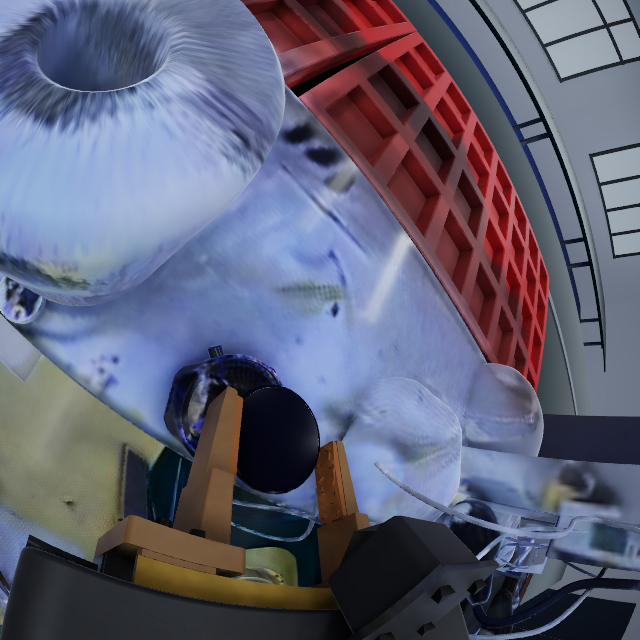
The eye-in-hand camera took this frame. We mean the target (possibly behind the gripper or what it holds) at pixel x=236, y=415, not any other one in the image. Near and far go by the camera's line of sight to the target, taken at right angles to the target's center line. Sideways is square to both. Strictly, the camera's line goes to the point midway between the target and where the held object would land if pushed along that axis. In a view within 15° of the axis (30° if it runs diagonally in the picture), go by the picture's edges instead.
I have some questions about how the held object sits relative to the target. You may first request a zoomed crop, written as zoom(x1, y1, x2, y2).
zoom(160, 290, 390, 520)
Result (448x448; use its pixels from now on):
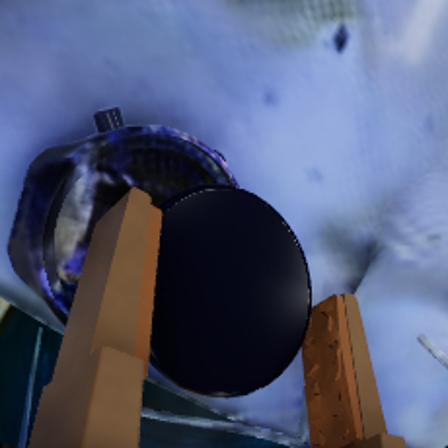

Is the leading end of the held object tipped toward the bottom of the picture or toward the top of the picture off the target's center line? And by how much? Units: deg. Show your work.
Leading end at (222, 290)
10 mm back along its center line: (250, 287)
If it were straight, that would be at (248, 302)
The difference has a component of 14.2 px toward the top of the picture
At about 5.1 px/mm, that's 14.2 / 5.1 = 2.8 mm
Its rear end leans asin(2.8 / 10) = 16° that way, so its leading end points toward the bottom of the picture
Answer: down, 16°

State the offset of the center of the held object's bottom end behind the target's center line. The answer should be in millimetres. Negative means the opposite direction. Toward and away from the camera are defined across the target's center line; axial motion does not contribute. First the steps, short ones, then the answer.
Leading end at (222, 290), target at (148, 243)
Gap along the axis ≈ 7.8 mm
Pushed straight on, it lands at (203, 282)
Its miss has a component of 66.3 px away from the viewer
Scale that way ≈ 4.2 px/mm
Offset = 66.3 / 4.2 = 15.8 mm
Answer: 15.8

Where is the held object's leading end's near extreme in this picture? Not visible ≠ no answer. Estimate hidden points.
(128, 250)

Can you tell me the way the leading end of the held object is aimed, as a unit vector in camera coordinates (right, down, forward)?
[-0.65, 0.33, 0.68]

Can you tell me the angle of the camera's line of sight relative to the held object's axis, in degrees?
33°

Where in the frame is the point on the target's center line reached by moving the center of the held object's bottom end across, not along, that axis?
(164, 251)
